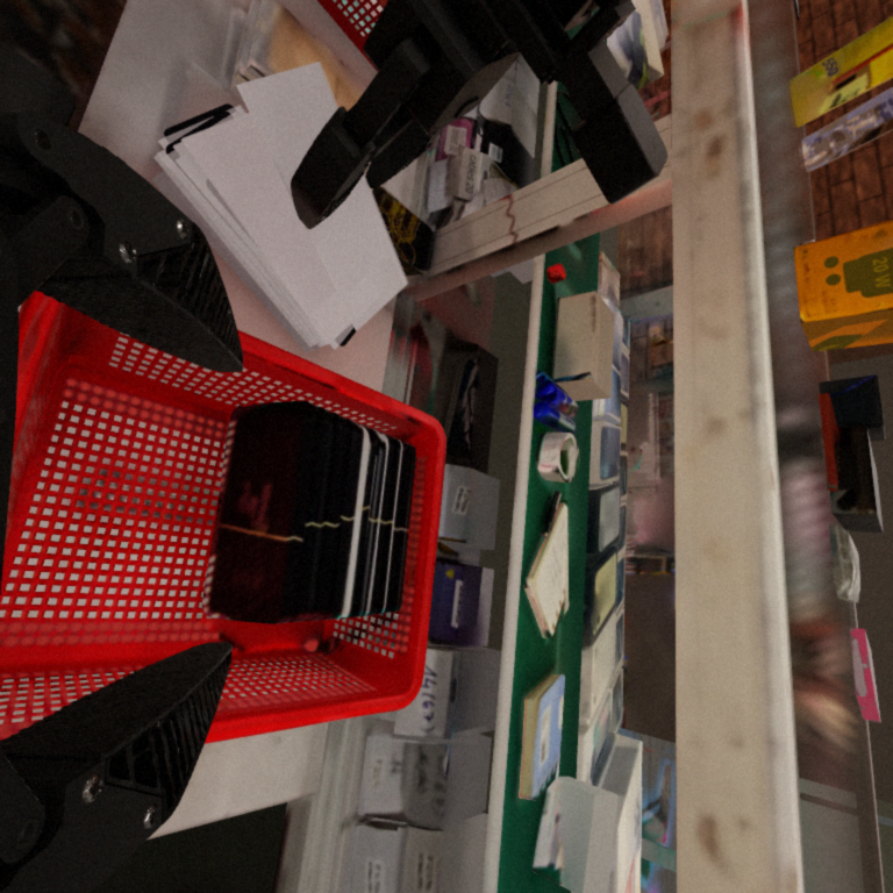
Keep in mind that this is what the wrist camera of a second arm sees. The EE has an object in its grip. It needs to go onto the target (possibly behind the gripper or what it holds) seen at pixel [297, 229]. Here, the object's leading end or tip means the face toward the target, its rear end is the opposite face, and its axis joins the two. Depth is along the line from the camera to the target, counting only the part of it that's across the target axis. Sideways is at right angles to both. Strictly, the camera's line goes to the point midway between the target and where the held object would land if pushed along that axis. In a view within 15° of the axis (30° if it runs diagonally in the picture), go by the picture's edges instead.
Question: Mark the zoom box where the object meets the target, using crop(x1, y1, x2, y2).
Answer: crop(110, 0, 540, 430)
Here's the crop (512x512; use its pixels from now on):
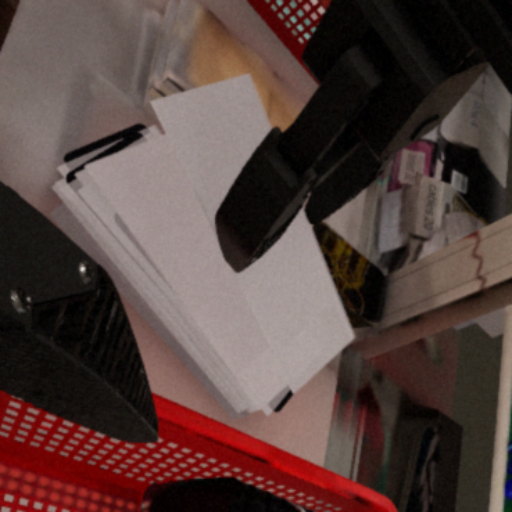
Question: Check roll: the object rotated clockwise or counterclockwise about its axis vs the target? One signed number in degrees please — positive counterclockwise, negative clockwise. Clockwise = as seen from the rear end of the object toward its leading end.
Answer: -1.1
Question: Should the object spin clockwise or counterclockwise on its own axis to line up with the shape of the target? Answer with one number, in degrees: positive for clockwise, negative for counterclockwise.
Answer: -1.1
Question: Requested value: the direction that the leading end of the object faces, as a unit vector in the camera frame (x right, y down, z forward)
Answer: [-0.84, -0.03, 0.54]
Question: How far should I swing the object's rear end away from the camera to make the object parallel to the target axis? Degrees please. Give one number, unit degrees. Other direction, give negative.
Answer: -1.2
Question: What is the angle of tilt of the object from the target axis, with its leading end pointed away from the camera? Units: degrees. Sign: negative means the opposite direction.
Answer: -1.2
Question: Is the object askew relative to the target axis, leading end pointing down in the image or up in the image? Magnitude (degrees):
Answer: up, 10.6 degrees
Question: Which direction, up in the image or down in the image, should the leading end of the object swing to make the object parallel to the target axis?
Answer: down
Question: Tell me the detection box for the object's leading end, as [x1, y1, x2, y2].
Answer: [149, 74, 353, 393]
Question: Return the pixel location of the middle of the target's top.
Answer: [223, 273]
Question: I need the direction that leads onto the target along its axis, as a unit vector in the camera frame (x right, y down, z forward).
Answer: [-0.75, 0.09, 0.65]
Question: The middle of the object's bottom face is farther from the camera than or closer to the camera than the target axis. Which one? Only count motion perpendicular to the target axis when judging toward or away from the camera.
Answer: farther
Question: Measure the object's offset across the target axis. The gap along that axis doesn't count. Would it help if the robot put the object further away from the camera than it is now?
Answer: No
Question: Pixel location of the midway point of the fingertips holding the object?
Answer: [263, 254]
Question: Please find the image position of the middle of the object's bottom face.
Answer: [271, 242]
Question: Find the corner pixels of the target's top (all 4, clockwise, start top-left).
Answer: [84, 163], [183, 126], [324, 352], [260, 410]
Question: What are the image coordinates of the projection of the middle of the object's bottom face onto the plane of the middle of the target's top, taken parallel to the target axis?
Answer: [229, 270]
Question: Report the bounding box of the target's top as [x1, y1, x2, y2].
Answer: [84, 126, 324, 410]
